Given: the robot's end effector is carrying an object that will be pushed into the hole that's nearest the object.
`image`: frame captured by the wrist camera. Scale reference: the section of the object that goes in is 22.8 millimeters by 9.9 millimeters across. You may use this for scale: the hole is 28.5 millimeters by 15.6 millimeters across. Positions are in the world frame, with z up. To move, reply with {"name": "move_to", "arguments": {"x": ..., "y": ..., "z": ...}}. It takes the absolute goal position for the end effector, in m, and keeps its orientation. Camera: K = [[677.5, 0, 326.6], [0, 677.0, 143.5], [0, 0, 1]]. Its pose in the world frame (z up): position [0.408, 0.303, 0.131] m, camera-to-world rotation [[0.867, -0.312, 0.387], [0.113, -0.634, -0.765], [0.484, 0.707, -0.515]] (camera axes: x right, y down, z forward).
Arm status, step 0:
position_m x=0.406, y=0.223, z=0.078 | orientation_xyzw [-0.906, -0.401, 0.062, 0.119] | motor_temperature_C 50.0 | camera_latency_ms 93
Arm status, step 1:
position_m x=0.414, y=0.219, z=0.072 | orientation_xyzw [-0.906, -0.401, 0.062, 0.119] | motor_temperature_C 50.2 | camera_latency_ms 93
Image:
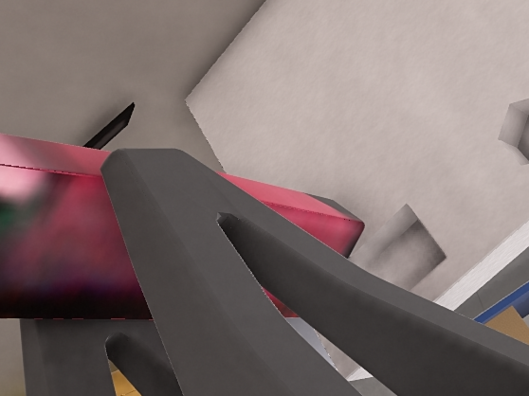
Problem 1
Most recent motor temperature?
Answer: 50.2 C

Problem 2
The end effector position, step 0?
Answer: x=0.406, y=0.223, z=0.078
